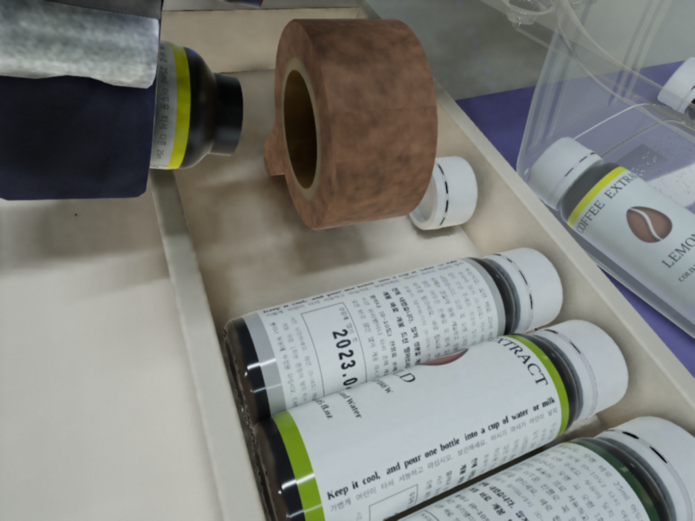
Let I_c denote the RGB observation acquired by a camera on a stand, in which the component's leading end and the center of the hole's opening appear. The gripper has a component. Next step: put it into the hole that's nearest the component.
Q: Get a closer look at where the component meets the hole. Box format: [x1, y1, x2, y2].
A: [90, 0, 380, 290]
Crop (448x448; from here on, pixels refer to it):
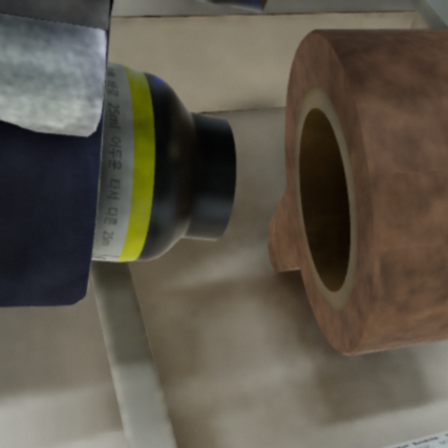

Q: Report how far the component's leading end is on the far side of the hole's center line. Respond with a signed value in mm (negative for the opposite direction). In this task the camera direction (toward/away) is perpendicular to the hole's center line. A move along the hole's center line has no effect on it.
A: -3.2

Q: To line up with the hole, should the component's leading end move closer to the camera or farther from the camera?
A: farther

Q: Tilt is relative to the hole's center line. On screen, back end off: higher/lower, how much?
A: Higher, 11°

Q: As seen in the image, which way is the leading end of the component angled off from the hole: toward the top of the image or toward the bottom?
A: bottom

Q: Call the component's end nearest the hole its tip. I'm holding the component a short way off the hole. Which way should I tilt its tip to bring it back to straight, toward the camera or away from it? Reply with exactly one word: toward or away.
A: toward

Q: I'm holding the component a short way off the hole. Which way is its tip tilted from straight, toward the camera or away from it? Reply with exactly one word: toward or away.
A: away

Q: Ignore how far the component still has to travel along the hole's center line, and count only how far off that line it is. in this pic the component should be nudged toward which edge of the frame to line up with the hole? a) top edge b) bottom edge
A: b
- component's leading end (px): (217, 180)
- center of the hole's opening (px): (322, 203)
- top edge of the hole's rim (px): (312, 108)
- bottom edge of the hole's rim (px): (331, 292)
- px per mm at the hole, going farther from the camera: 1.8
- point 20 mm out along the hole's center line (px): (183, 215)
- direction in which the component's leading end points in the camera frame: [0.85, -0.02, 0.52]

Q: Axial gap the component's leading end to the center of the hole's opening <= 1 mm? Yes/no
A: no
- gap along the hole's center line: 15.2 mm
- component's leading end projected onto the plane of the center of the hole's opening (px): (325, 172)
